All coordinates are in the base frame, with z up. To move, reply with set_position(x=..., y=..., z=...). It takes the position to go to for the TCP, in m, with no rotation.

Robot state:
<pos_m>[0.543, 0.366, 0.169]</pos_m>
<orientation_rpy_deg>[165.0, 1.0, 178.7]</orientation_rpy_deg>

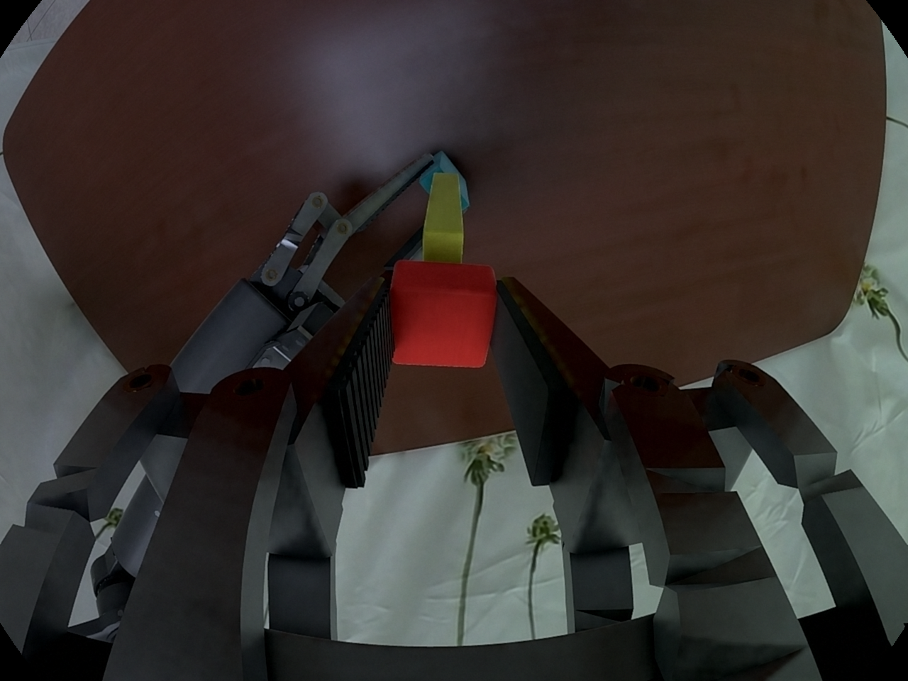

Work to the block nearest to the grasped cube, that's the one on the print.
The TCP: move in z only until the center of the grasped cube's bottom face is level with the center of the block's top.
set_position(x=0.543, y=0.366, z=0.156)
